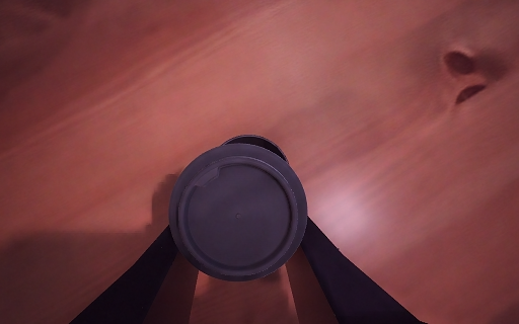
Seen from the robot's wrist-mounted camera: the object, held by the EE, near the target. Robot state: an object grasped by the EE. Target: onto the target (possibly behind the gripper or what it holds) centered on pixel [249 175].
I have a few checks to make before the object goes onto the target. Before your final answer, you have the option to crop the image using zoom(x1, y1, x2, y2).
zoom(110, 34, 400, 324)
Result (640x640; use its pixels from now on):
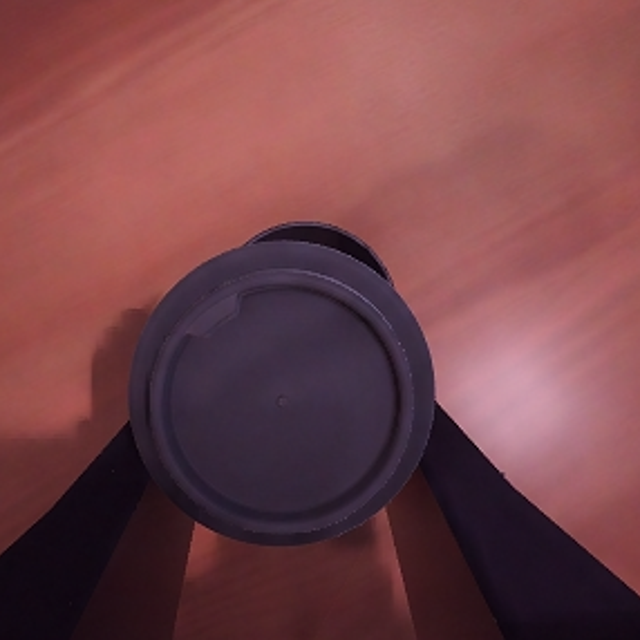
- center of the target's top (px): (306, 312)
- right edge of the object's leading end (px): (432, 390)
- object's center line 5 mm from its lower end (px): (283, 399)

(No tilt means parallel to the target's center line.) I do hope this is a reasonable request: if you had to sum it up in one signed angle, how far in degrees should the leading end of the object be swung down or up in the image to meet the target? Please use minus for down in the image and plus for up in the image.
-11°

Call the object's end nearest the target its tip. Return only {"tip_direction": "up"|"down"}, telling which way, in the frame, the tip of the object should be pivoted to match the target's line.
{"tip_direction": "down"}
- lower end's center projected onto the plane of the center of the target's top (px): (286, 390)
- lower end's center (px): (283, 391)

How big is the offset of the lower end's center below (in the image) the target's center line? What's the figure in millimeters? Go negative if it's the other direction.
12.8

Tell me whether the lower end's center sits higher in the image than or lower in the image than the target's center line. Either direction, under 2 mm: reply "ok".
lower
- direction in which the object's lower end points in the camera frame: [-0.05, -0.04, 1.00]

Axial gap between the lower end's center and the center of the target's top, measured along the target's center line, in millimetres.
Can't tell exactly from nearly end-on: probably 24 to 37 mm. A look from the side would settle it.
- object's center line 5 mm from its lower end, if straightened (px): (282, 391)
